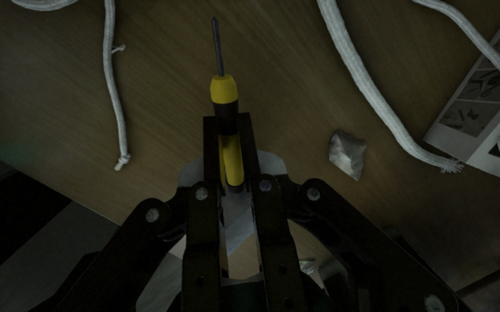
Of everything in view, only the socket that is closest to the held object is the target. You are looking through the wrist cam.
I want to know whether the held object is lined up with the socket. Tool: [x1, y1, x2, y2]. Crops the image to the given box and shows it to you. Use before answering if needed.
[190, 130, 290, 230]
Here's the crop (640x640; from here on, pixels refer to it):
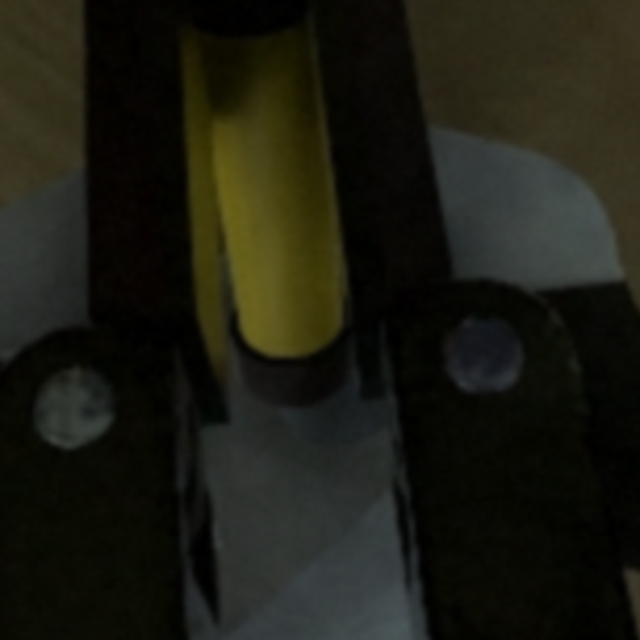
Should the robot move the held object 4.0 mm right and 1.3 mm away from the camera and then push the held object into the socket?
No. Tilt the held object's rear end 6° left and 11° toward the camera, pivoting on its leading end. Then make that move, and guide it straight in.
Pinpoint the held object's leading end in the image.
[299, 376]
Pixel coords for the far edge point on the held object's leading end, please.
[288, 339]
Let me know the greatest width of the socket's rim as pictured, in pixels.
129 px
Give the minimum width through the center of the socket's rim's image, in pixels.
112 px
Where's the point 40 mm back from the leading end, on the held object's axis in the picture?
[261, 88]
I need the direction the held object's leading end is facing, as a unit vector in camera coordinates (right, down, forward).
[0.05, 0.78, 0.63]
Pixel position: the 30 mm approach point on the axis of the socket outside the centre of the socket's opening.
[300, 241]
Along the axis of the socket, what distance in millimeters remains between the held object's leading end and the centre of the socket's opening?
7.2 mm
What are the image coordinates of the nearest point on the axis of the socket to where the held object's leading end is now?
[331, 356]
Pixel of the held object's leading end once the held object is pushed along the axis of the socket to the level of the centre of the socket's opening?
[308, 407]
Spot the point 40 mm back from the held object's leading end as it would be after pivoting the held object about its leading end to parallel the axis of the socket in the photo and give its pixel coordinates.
[231, 155]
